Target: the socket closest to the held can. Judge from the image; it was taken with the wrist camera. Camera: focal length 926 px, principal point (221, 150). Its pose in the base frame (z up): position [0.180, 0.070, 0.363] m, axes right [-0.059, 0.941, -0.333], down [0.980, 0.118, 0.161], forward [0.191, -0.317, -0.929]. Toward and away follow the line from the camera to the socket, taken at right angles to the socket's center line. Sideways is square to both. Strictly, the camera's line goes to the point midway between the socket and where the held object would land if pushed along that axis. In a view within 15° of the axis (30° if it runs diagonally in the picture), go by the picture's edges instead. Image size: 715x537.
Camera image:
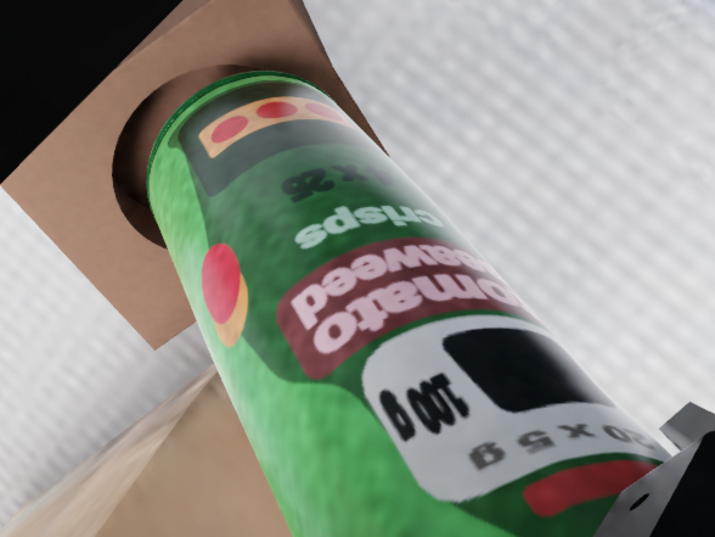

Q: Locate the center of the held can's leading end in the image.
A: (249, 168)
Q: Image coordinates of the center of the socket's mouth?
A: (217, 164)
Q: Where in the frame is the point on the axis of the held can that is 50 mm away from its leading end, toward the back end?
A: (300, 247)
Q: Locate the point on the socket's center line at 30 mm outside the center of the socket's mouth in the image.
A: (240, 206)
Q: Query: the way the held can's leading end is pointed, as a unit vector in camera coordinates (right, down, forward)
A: [-0.25, -0.41, 0.88]
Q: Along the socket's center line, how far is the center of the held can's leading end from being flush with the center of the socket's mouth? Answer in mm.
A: 13 mm
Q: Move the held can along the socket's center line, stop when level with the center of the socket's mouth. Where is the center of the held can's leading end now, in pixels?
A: (238, 151)
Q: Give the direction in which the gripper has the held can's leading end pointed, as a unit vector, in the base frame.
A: [-0.22, -0.56, -0.80]
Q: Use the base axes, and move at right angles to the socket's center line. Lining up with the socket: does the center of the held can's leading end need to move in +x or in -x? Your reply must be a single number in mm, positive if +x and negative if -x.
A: +5
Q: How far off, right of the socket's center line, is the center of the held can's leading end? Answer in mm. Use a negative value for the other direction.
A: +8
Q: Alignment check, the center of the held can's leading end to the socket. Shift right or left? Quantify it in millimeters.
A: left, 8 mm
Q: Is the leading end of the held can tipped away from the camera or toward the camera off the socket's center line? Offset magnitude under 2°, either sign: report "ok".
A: ok
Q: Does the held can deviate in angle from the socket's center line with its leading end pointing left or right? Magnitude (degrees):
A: left, 0.4°
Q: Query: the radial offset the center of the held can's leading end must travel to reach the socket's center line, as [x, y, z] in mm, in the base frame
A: [4.7, -6.3, 3.0]
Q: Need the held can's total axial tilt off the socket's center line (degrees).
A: 0.5°
